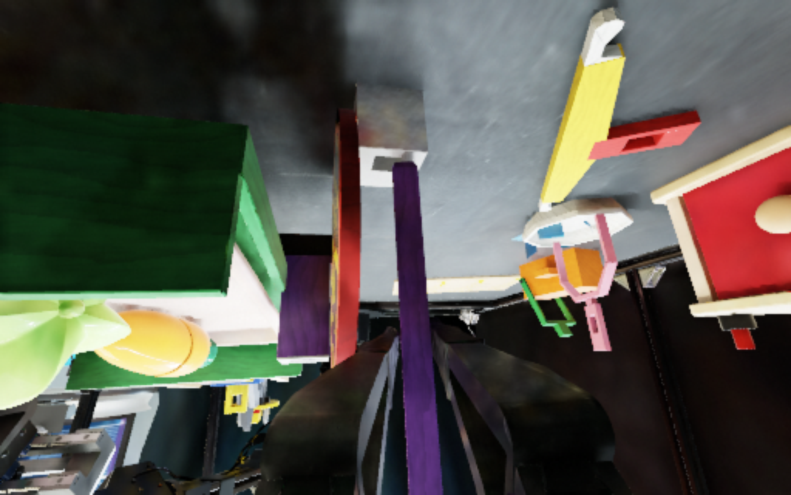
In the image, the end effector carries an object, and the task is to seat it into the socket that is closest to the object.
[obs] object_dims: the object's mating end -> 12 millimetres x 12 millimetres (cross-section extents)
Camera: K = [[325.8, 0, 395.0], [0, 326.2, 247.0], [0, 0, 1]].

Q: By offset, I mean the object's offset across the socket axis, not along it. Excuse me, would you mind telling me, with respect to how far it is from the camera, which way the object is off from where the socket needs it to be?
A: Too near the camera

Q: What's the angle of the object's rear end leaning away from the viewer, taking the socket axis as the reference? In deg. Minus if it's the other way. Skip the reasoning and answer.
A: 2

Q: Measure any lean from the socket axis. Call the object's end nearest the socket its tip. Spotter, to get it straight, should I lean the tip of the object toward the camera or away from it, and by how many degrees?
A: Away from the camera, 2°

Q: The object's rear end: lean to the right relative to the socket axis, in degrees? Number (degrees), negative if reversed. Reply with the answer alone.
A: 0

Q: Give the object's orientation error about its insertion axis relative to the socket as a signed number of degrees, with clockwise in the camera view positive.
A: -14°

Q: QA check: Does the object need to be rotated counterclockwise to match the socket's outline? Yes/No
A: No
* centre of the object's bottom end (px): (404,166)
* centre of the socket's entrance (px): (386,164)
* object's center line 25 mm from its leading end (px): (407,214)
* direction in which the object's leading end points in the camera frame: [-0.05, -0.96, 0.26]
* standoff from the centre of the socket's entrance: 3.0 mm
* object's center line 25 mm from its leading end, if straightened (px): (407,213)
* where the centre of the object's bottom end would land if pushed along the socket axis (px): (403,160)
